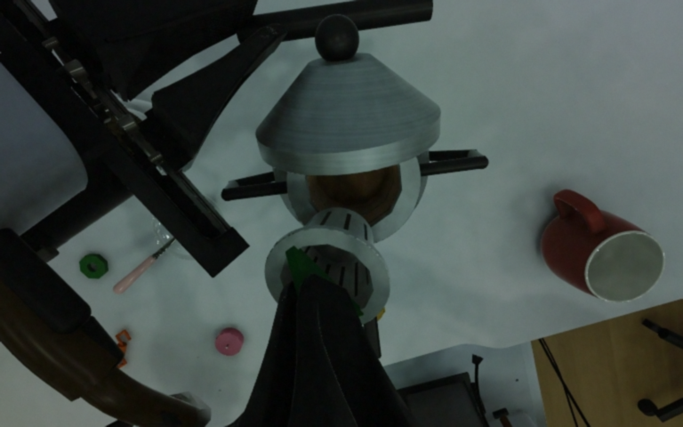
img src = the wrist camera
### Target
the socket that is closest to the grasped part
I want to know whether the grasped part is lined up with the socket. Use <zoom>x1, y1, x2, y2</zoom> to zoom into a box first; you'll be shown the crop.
<zoom>180, 50, 520, 390</zoom>
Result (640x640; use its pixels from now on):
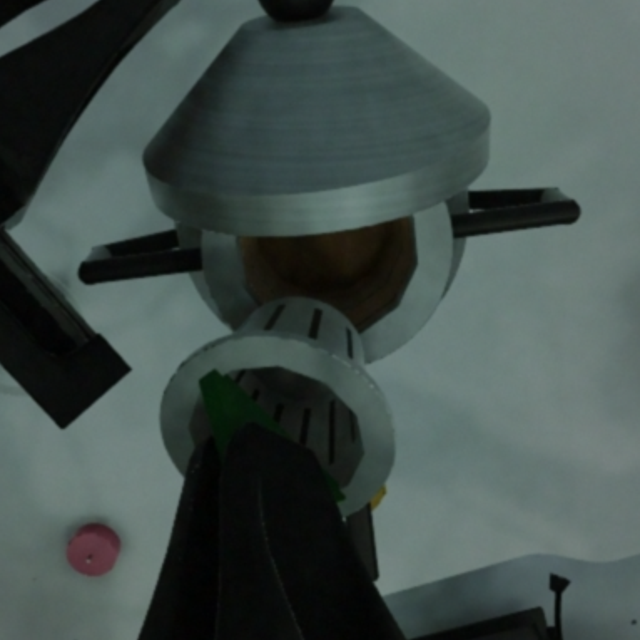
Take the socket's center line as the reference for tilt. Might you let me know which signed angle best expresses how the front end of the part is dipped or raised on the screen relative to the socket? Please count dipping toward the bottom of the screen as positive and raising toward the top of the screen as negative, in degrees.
-14°
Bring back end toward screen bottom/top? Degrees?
Toward screen top, 14°
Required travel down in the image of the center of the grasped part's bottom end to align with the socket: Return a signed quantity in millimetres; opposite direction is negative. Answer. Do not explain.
-27
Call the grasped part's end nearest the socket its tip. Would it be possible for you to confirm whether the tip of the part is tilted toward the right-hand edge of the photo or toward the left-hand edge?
It is tilted toward the right-hand edge.
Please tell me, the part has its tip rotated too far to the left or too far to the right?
Too far to the right.
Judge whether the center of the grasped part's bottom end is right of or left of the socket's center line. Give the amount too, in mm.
7 mm left
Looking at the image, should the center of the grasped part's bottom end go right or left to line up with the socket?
Right
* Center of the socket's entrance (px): (327, 251)
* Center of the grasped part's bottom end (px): (300, 351)
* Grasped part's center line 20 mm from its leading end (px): (287, 395)
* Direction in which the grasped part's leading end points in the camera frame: [0.15, -0.48, 0.86]
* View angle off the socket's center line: 10°
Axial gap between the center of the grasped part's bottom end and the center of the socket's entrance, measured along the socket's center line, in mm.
Hard to tell from nearly end-on: probably 0 to 16 mm. A side view would help.
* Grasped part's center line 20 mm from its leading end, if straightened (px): (299, 378)
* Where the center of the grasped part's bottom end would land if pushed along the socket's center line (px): (300, 346)
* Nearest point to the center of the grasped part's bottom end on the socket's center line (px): (327, 255)
